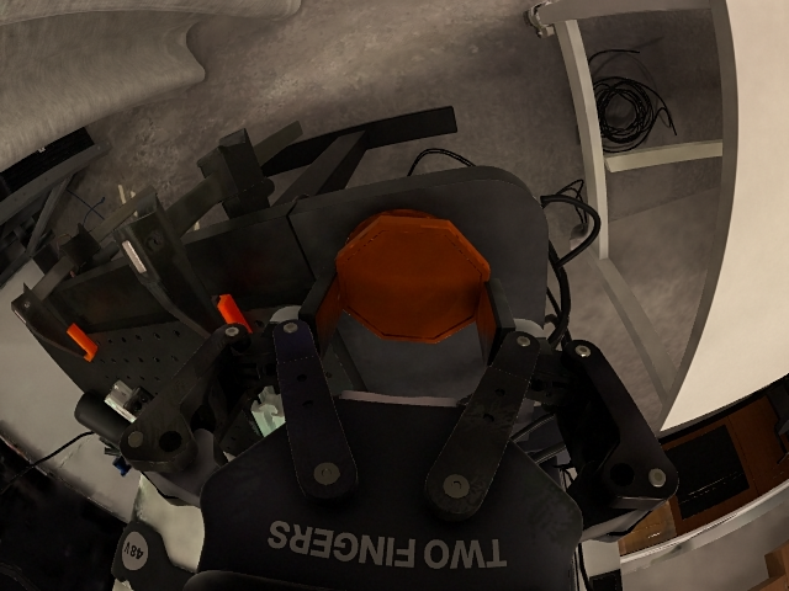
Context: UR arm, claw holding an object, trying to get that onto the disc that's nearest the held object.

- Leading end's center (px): (411, 281)
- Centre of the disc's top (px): (404, 270)
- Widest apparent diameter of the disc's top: 127 px
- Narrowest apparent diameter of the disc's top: 104 px
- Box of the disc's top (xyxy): [341, 213, 467, 317]
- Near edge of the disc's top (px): (408, 212)
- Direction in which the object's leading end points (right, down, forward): [0.09, -0.63, 0.77]
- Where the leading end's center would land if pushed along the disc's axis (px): (413, 251)

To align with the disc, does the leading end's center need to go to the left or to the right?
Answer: Left

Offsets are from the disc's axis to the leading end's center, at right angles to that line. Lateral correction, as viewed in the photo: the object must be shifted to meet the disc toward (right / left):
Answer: Left

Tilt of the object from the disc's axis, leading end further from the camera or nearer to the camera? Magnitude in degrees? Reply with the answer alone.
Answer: 0°

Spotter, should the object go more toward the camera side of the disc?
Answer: No
